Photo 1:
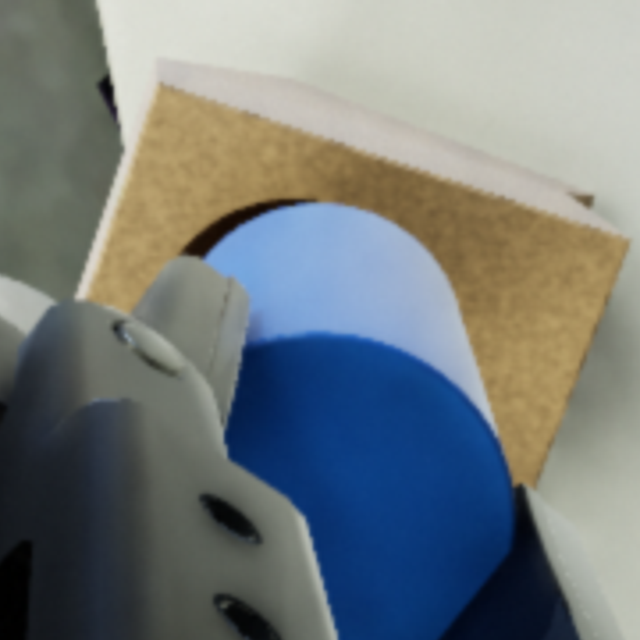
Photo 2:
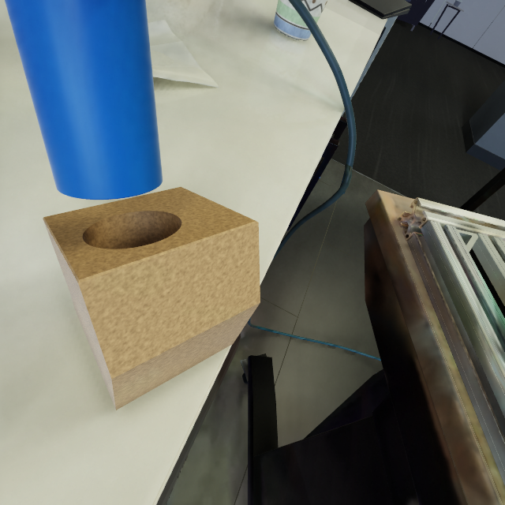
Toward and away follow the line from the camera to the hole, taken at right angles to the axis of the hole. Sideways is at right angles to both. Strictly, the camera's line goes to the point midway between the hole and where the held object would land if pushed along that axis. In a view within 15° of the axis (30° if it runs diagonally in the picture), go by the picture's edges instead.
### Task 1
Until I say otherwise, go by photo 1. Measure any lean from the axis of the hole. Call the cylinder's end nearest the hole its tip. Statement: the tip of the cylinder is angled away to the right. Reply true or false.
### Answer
true
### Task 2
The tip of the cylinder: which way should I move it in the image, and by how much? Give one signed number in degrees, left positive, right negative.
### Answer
5°
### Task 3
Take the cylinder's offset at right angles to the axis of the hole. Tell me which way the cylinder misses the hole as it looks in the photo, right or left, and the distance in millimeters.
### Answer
Right, 1.7 millimeters
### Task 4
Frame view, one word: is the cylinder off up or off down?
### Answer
up
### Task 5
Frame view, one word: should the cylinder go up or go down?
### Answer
down
